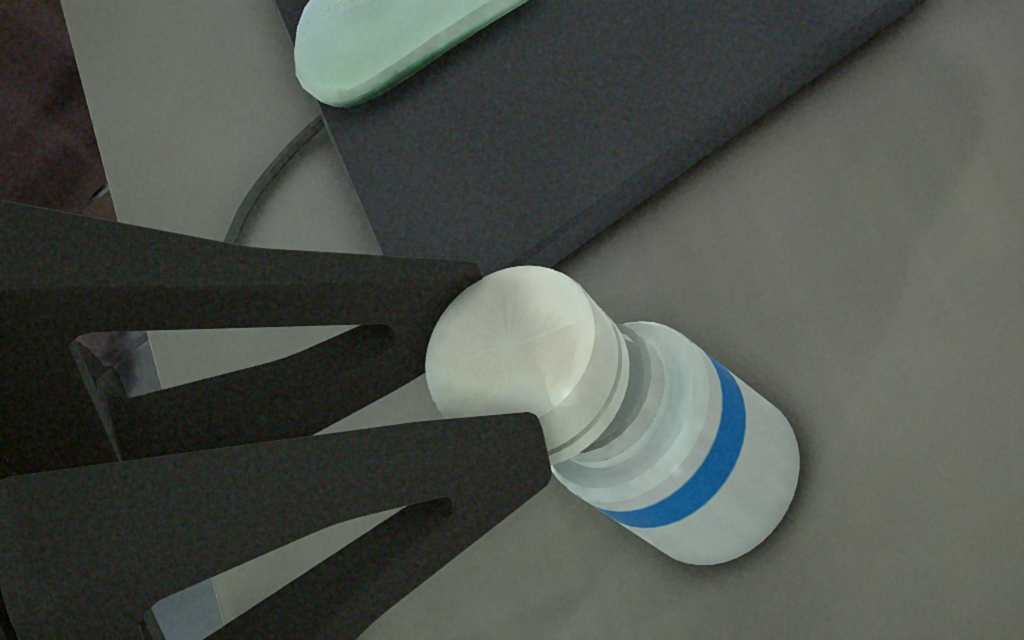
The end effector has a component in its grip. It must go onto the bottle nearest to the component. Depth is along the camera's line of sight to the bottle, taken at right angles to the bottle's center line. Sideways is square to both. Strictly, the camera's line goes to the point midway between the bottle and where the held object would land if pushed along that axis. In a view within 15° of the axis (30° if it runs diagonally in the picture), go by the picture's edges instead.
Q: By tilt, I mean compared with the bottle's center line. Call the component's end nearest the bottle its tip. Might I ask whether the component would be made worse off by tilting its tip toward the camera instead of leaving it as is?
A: No

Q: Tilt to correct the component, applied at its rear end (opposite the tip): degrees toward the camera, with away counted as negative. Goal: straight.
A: -6.7°

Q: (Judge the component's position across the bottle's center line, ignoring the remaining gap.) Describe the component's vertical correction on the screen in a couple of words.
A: Move it up

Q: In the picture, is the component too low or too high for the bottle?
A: It's too low in the picture.

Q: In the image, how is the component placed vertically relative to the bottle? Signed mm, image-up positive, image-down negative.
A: -3.8 mm

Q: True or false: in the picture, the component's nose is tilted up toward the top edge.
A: False
